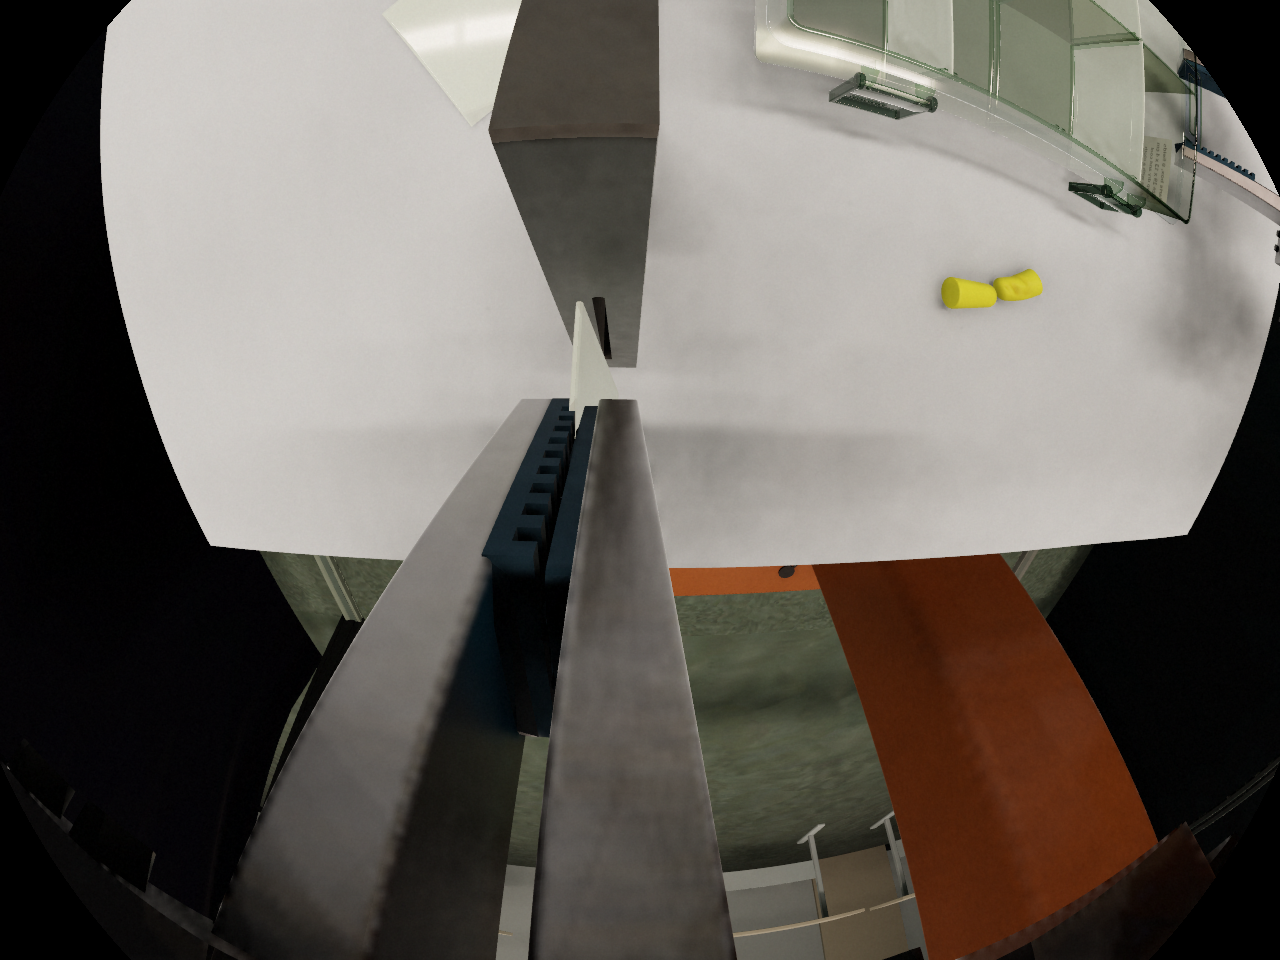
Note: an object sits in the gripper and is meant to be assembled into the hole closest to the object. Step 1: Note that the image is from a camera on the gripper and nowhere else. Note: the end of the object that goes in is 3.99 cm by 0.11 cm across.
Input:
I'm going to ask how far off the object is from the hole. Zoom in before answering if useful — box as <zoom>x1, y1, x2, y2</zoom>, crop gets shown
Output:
<zoom>490, 200, 720, 430</zoom>
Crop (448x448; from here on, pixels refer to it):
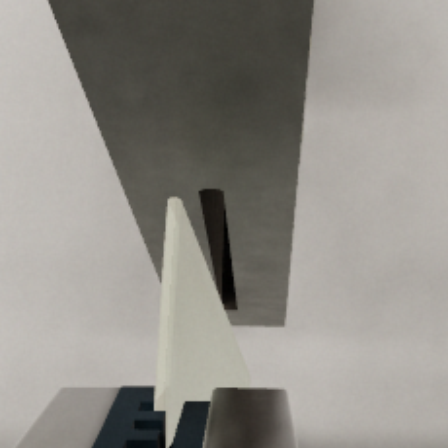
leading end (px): (216, 297)
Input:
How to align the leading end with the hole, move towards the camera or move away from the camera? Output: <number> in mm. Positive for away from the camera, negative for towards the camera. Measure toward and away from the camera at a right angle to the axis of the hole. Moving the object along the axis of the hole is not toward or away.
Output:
4.5
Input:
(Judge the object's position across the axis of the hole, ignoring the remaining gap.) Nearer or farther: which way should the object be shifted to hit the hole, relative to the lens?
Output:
Farther
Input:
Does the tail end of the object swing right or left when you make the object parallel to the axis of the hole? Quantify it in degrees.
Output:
1 deg right
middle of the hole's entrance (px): (221, 261)
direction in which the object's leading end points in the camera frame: [0.01, -0.99, 0.15]
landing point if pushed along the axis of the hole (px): (218, 248)
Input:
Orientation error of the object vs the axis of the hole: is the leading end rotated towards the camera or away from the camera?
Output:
away
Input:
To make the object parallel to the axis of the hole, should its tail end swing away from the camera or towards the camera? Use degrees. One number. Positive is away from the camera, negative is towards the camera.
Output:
9
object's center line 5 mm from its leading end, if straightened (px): (215, 348)
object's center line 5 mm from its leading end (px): (214, 345)
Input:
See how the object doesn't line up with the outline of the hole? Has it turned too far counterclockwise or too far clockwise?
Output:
counterclockwise
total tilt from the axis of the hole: 9 deg
